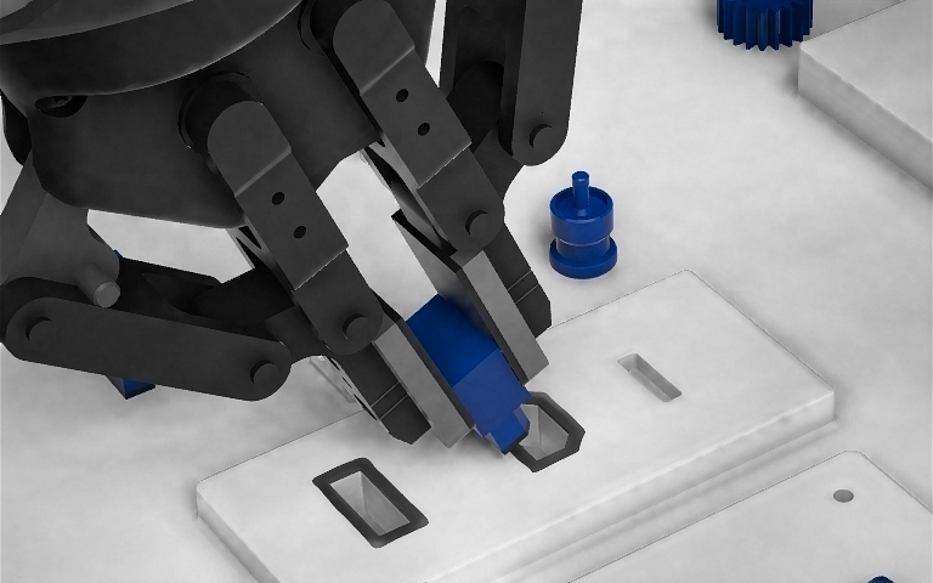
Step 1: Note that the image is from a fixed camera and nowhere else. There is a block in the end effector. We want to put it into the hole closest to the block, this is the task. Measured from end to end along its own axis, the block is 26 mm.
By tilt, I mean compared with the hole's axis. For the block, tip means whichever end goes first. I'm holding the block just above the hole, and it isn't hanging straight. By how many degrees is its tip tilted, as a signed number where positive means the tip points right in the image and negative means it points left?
20°
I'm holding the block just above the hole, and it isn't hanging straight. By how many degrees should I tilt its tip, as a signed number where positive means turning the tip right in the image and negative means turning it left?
-20°
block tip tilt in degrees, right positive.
20
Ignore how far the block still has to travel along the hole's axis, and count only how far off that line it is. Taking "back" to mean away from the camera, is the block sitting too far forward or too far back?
too far forward
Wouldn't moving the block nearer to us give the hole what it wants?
No
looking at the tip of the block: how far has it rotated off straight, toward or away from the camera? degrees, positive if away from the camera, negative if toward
+12°
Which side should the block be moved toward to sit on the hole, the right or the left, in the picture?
right
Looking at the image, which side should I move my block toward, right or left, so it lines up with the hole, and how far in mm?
Right, 6.7 mm
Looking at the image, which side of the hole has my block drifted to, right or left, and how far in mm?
Left, 6.7 mm
